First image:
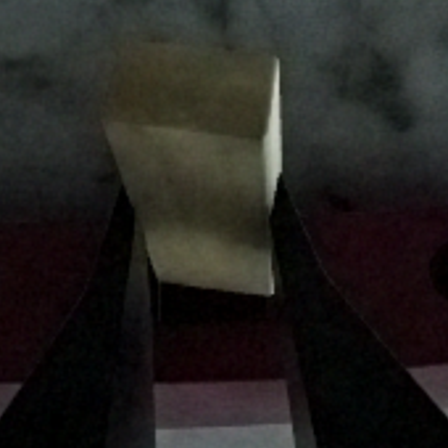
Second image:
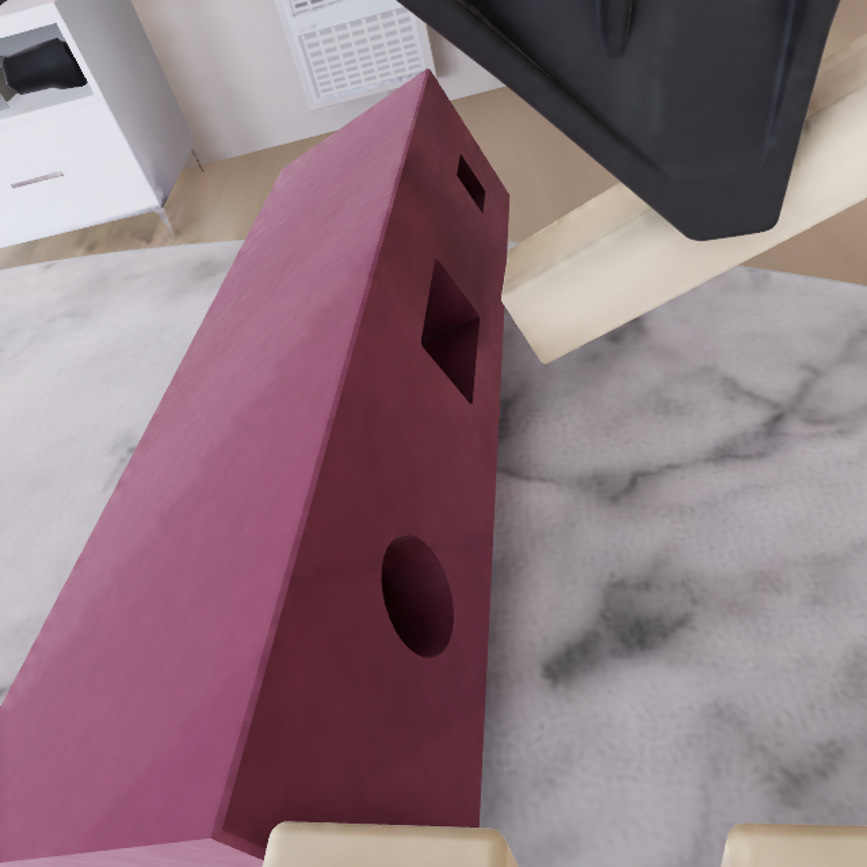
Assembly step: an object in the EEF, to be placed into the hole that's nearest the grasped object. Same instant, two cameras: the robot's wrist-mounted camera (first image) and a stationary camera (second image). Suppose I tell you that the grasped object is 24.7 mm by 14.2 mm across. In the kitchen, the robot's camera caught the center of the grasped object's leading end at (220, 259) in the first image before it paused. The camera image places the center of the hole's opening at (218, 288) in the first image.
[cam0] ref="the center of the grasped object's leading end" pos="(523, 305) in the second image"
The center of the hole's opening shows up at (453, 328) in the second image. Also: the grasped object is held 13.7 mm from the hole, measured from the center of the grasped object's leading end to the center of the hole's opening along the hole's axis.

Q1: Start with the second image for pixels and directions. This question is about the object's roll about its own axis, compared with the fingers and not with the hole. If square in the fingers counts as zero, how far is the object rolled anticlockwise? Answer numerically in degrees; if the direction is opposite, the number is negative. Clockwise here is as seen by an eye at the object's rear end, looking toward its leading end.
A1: -13
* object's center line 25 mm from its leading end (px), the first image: (212, 215)
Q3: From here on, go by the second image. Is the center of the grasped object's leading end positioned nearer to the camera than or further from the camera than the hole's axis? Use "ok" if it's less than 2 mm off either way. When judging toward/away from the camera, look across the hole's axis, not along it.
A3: ok
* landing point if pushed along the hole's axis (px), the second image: (458, 336)
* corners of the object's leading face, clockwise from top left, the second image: (506, 249), (544, 310), (542, 367), (497, 299)
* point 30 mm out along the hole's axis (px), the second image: (604, 255)
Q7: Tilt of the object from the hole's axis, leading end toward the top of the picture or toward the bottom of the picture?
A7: down
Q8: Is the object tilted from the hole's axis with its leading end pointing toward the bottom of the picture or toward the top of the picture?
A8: down
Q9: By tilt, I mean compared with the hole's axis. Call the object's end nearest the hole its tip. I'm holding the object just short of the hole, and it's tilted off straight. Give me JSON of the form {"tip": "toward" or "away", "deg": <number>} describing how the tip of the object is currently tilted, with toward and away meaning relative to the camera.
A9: {"tip": "toward", "deg": 4}
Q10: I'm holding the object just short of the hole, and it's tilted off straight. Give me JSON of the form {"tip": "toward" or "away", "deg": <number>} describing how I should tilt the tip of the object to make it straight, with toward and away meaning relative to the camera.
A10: {"tip": "away", "deg": 4}
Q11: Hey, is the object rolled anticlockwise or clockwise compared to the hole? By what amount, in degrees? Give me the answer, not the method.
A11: 12 deg clockwise
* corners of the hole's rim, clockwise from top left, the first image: (157, 257), (275, 253), (280, 319), (159, 324)
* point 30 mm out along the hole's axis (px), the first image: (223, 238)
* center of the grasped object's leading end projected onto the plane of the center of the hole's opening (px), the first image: (217, 281)
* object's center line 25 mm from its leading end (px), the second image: (655, 230)
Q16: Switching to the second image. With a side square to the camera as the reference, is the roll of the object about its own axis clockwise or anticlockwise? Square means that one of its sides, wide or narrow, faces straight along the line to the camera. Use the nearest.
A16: anticlockwise
